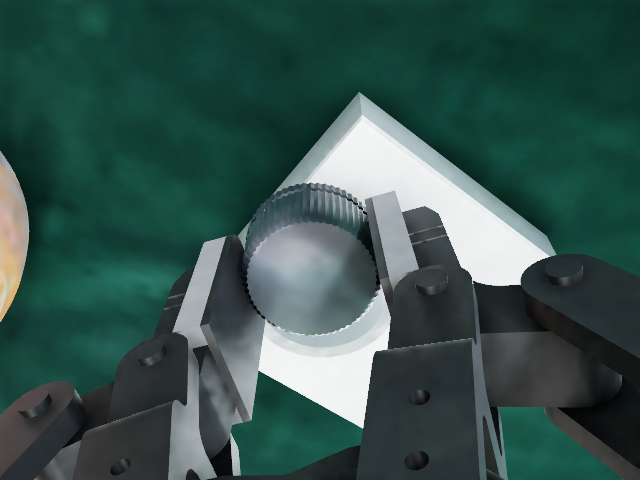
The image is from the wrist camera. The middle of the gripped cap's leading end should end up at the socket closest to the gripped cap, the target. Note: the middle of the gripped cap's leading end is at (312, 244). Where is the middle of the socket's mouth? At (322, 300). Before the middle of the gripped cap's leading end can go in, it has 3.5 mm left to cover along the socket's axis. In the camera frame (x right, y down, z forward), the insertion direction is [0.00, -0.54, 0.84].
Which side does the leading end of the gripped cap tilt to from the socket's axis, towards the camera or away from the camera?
away
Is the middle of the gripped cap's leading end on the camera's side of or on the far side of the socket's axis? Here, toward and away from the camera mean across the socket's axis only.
camera's side
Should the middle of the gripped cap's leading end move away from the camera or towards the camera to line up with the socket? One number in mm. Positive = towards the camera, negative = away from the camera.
-18.7
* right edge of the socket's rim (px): (384, 300)
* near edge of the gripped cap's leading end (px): (313, 182)
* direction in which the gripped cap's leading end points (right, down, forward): [0.00, -0.44, 0.90]
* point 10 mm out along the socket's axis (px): (322, 326)
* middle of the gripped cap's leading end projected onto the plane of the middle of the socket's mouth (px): (312, 235)
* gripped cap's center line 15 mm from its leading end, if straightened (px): (311, 283)
